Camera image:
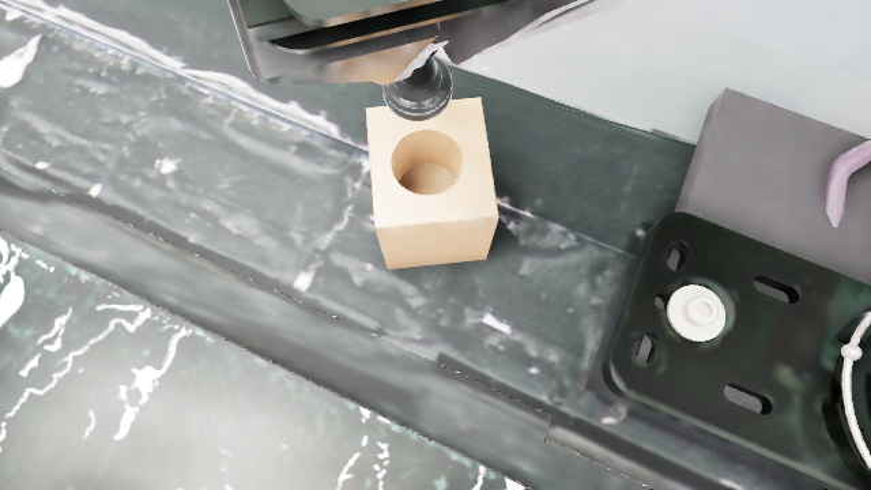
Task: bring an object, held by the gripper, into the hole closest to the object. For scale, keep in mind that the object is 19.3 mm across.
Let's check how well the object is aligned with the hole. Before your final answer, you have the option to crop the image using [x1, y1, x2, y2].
[320, 30, 530, 240]
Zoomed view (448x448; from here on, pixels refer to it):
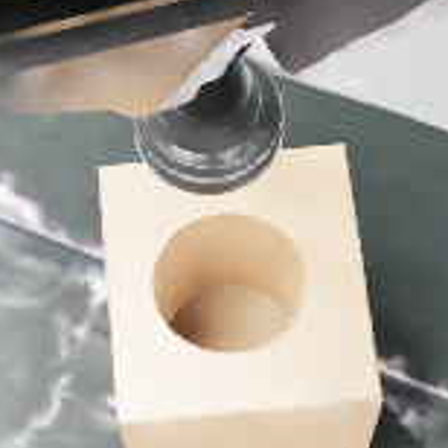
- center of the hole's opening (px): (229, 282)
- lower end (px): (209, 130)
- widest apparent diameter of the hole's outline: 155 px
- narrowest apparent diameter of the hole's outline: 140 px
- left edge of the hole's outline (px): (151, 285)
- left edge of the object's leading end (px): (134, 132)
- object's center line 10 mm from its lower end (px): (207, 87)
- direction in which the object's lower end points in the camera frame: [-0.01, 0.25, 0.97]
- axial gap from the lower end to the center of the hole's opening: 28.5 mm
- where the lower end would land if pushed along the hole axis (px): (214, 237)
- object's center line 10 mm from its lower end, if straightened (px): (206, 83)
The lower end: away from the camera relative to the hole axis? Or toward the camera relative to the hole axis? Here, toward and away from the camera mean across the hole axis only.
away
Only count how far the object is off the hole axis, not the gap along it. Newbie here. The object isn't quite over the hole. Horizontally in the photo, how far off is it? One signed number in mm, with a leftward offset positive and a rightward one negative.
+1.9 mm
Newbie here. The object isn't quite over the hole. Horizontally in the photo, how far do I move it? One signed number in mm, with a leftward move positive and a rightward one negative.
-1.9 mm
